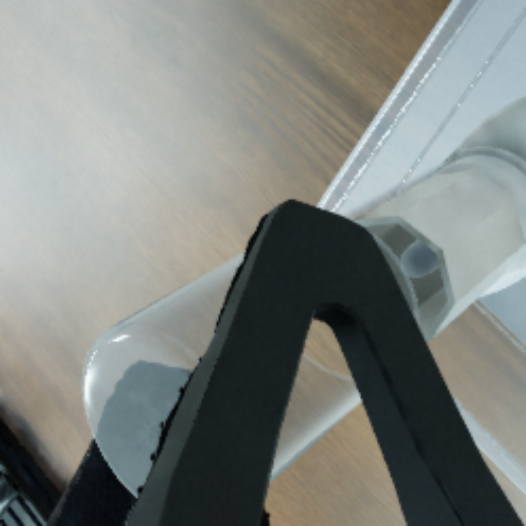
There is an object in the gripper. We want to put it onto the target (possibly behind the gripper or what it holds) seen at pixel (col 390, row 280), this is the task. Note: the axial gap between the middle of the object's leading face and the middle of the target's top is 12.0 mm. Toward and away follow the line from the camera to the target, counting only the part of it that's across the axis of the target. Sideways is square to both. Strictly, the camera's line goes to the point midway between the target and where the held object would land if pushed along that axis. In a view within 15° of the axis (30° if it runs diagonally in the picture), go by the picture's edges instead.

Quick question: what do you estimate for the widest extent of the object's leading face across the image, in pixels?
180

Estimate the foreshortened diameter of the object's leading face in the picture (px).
136

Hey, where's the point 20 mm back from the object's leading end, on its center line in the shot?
(271, 347)

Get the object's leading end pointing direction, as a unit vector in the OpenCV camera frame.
[0.58, -0.29, 0.76]

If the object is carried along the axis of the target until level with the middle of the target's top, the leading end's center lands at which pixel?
(372, 276)

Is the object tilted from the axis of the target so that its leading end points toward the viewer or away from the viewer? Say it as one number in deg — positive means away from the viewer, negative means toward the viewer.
0

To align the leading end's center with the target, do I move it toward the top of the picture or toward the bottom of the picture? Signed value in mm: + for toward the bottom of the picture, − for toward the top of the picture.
2.4

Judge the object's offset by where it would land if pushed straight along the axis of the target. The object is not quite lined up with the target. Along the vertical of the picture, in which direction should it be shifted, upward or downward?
Downward

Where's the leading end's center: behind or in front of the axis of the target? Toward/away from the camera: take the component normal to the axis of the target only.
behind

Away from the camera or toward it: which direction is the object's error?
Away from the camera.

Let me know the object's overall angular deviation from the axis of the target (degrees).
1

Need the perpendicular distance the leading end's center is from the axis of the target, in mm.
3.8
